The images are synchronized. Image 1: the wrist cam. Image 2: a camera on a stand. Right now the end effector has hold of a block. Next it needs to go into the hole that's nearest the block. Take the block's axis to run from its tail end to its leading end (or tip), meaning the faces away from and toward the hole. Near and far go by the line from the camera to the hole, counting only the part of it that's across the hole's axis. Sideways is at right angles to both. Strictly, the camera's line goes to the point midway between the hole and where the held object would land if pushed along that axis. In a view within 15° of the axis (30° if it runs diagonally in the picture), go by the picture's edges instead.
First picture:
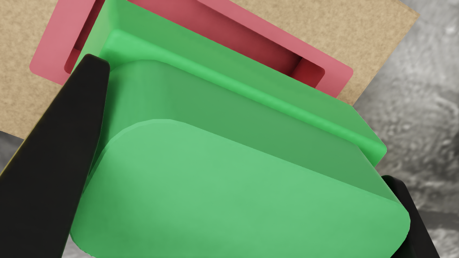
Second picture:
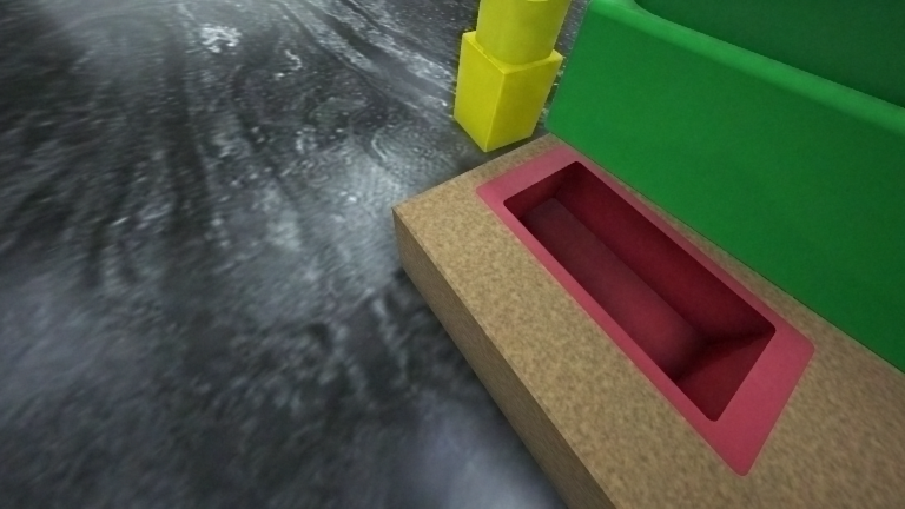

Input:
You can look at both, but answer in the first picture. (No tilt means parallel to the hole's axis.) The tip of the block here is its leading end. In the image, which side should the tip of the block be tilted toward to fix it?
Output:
Right
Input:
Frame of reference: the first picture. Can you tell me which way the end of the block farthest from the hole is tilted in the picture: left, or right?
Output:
Right
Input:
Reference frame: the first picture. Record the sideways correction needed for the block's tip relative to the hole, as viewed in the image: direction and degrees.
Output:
Right, 3.3°
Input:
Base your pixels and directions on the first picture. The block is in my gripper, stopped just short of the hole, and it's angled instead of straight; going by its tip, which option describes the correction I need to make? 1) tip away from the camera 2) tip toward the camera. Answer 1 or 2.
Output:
1
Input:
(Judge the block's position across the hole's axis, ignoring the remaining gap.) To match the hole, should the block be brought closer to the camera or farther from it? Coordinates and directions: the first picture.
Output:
Farther
